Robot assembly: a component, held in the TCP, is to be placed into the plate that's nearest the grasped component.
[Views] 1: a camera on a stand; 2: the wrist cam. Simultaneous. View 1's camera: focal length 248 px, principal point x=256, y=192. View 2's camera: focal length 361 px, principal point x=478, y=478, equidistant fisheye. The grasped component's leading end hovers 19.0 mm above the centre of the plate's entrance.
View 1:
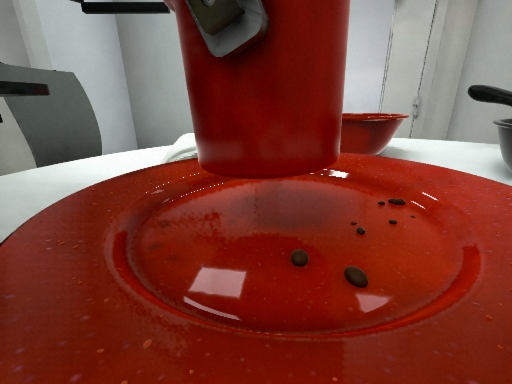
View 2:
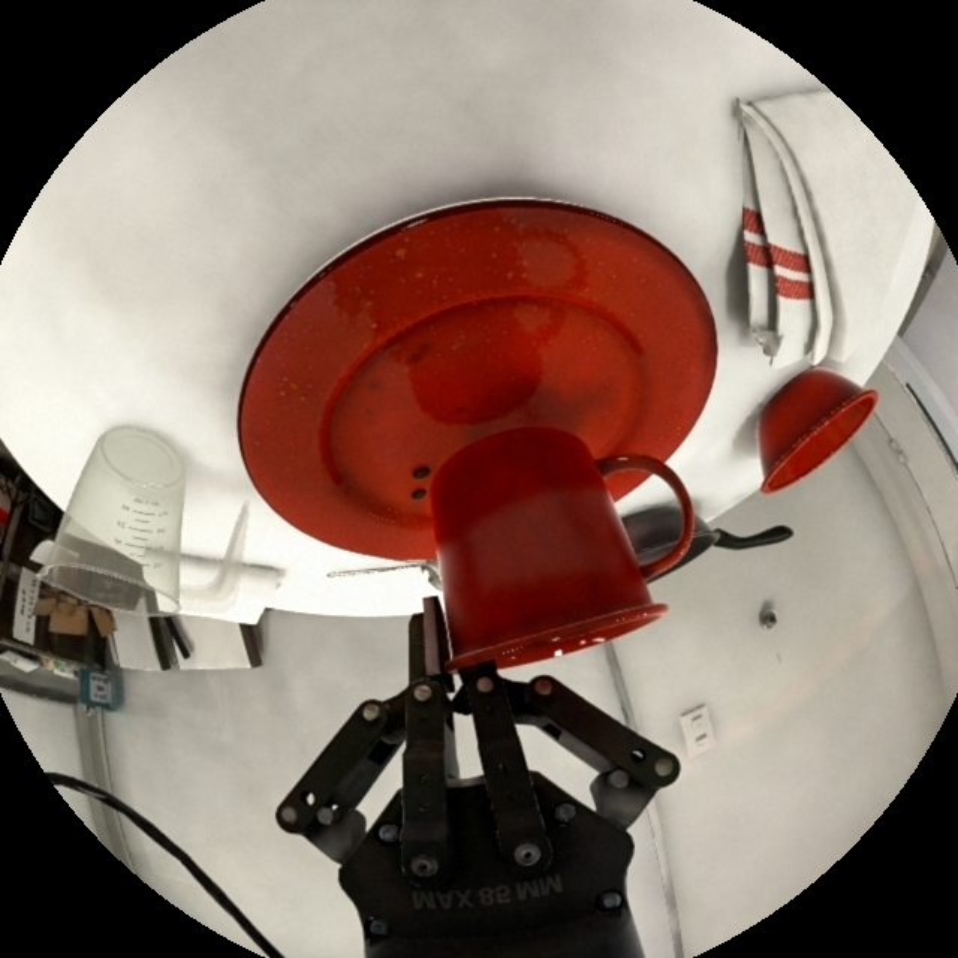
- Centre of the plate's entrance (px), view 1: x=269, y=189
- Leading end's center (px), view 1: x=268, y=159
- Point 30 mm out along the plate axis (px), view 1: x=269, y=140
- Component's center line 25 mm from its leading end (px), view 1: x=266, y=115
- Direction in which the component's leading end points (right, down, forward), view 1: [0.06, 0.93, 0.35]
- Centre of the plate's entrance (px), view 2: x=503, y=450
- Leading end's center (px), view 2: x=511, y=480
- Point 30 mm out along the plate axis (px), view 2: x=519, y=501
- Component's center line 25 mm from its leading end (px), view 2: x=525, y=526
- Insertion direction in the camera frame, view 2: [-0.22, -0.83, 0.51]
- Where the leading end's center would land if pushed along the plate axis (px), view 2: x=502, y=449
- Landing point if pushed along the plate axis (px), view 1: x=267, y=190

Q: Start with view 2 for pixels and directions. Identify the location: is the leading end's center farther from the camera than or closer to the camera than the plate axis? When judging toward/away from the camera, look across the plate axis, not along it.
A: Closer

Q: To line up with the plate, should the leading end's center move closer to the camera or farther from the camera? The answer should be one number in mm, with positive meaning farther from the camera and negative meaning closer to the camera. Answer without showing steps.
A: 1

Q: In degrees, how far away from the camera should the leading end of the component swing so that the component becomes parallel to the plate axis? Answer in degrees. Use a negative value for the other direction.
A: -2

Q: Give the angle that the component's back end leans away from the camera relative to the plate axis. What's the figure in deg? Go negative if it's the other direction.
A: -2
